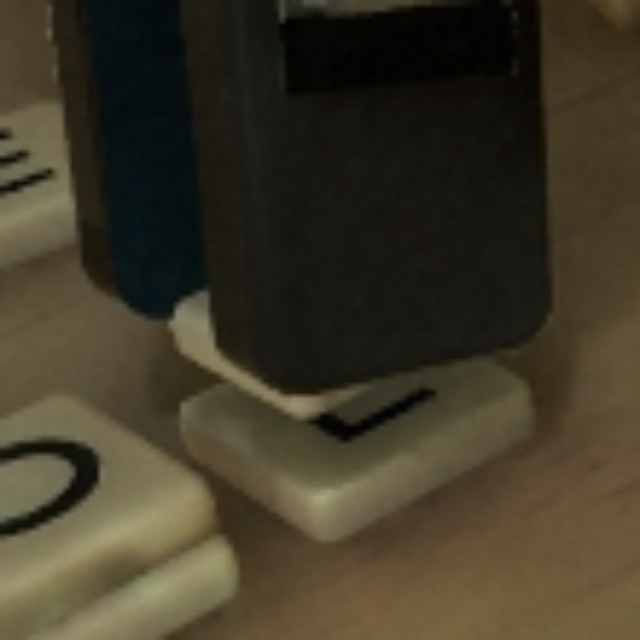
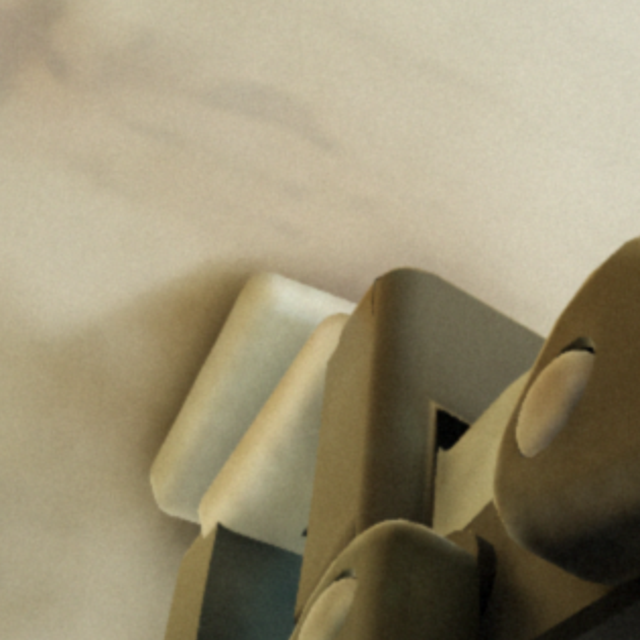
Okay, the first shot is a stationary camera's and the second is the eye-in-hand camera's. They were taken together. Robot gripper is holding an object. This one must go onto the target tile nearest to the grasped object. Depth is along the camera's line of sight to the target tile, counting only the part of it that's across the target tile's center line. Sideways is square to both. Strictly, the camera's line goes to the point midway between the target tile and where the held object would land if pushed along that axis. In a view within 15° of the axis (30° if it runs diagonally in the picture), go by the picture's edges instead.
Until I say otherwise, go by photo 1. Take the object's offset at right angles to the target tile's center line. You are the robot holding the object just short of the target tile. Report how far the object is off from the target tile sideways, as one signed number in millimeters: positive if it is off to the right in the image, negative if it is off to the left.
+1 mm
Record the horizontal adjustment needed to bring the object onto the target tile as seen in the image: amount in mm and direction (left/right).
1 mm left
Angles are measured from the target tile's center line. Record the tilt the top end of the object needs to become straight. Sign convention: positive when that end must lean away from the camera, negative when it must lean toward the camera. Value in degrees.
-5°
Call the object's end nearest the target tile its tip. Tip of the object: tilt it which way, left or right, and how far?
5° to the left
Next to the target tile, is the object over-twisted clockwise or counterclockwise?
clockwise
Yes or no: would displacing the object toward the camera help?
No
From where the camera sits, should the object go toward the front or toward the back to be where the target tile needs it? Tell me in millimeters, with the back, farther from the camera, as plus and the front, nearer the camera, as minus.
+4 mm
